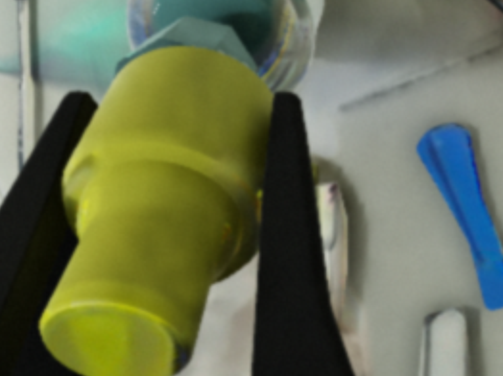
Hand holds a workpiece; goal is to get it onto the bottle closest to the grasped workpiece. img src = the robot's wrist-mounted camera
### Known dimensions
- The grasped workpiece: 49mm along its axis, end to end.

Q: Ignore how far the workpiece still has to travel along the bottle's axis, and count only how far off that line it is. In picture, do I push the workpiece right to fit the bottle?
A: No

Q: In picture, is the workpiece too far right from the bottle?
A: Yes

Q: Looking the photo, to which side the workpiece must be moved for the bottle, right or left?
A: Left

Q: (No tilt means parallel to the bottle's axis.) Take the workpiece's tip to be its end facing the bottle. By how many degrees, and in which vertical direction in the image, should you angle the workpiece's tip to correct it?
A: 15.0° down
